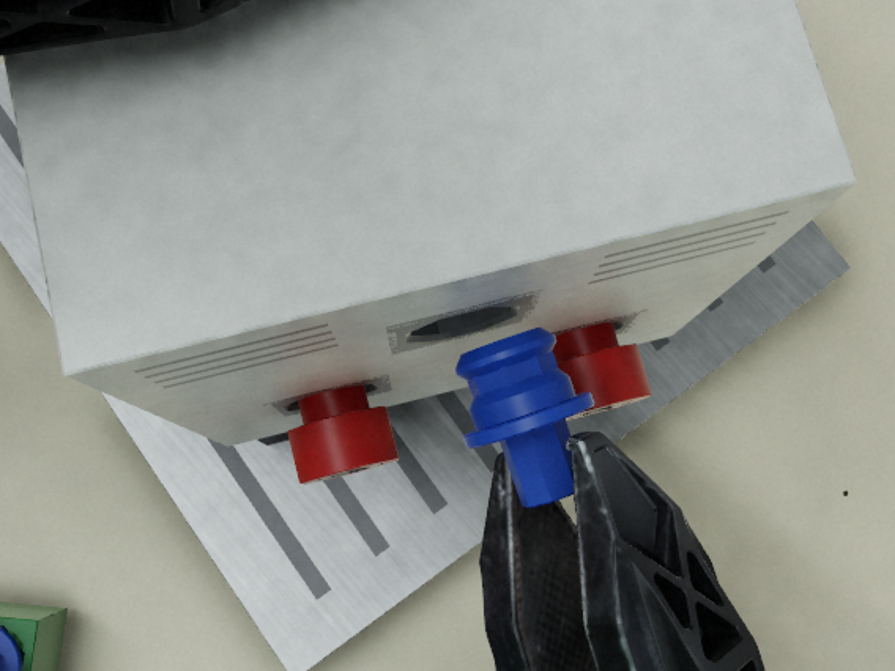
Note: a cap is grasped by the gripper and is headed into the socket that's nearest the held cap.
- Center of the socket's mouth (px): (461, 323)
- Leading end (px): (500, 341)
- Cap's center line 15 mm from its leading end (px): (529, 424)
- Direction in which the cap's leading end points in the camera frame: [-0.33, -0.94, 0.07]
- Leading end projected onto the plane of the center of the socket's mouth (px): (491, 307)
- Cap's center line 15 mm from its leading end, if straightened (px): (523, 426)

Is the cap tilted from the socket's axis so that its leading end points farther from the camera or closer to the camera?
Closer

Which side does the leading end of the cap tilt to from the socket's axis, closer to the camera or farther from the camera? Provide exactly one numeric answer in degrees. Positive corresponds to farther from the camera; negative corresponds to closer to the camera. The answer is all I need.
-7

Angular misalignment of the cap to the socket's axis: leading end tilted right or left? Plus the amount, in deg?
5° left

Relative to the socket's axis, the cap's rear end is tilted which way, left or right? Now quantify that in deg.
5° right

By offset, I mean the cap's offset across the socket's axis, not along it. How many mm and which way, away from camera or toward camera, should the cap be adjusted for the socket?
8 mm away from the camera.

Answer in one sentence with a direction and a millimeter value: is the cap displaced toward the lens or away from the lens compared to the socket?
It is displaced 8 mm toward the lens.

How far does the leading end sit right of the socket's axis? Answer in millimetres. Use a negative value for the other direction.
6

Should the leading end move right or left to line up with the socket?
Left
